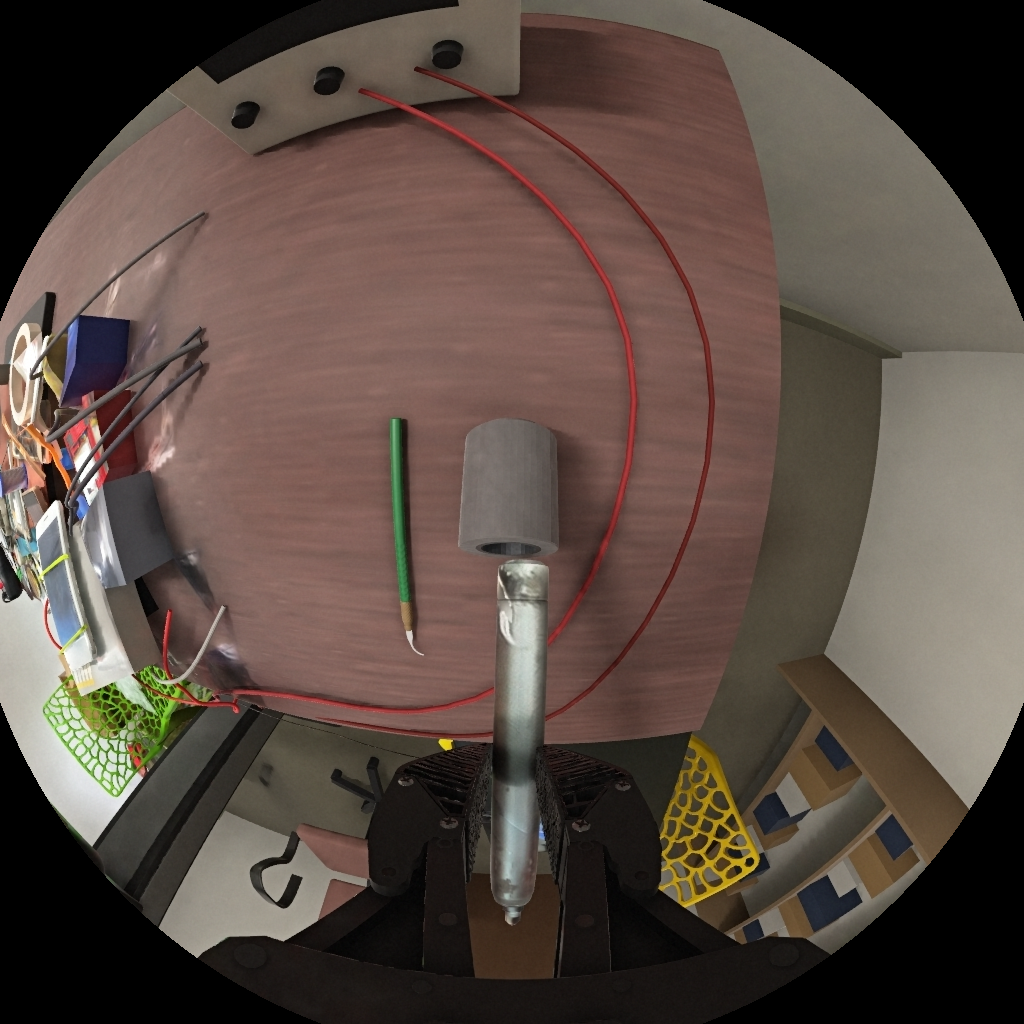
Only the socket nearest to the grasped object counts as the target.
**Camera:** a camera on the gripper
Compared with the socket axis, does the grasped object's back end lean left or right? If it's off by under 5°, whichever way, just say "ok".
ok

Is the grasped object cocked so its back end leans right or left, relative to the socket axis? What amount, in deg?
0°

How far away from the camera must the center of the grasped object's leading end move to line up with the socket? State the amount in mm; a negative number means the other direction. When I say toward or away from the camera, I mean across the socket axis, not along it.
-6.1

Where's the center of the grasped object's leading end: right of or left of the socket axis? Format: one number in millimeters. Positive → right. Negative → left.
6.5
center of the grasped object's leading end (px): (523, 562)
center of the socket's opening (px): (508, 549)
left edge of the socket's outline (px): (480, 548)
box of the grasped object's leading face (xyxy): [501, 558, 546, 565]
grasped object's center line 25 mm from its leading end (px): (522, 620)
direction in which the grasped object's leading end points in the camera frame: [0.03, -0.96, 0.27]
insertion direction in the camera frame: [0.02, -0.95, 0.30]
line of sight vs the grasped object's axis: 82°
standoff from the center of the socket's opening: 4.2 mm
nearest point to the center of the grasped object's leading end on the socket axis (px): (508, 559)
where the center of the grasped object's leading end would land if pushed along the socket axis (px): (523, 552)
